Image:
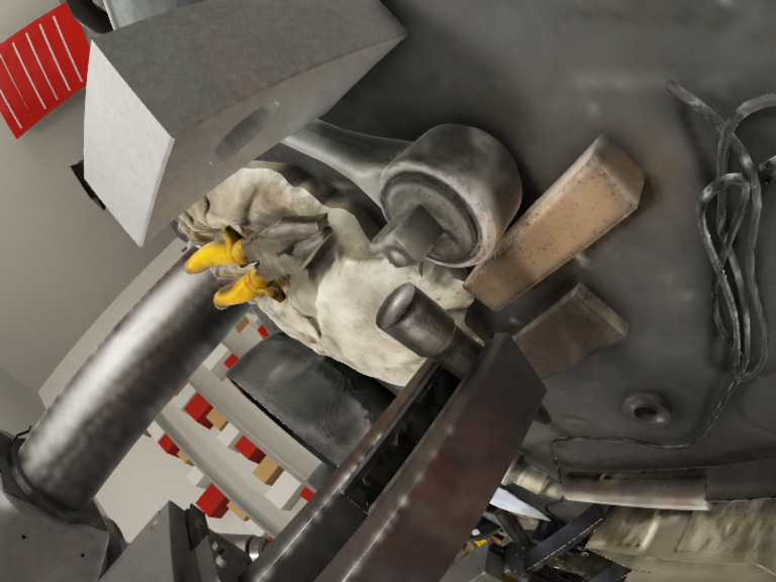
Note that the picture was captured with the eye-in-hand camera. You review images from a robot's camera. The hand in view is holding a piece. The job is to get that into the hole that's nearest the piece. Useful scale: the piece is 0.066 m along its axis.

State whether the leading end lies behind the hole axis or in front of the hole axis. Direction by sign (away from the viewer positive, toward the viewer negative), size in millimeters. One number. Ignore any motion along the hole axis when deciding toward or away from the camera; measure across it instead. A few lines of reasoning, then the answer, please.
Leading end at [394, 304], hole at [244, 133]
Gap along the axis ≈ 49.6 mm
Pushed straight in, it lands at [245, 137]
Its miss has a component of 3.7 px away from the viewer
Scale that way ≈ 1.06 px/mm
Offset = 3.7 / 1.06 = 3.5 mm
Answer: 3.5
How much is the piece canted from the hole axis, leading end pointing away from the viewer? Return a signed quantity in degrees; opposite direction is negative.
-3
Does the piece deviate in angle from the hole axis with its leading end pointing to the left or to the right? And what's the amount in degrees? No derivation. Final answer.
10° left
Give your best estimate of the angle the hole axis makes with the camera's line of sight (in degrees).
76
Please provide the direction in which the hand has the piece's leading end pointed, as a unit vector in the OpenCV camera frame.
[-0.74, -0.57, -0.35]
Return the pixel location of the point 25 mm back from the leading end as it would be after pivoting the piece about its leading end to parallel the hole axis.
[455, 372]
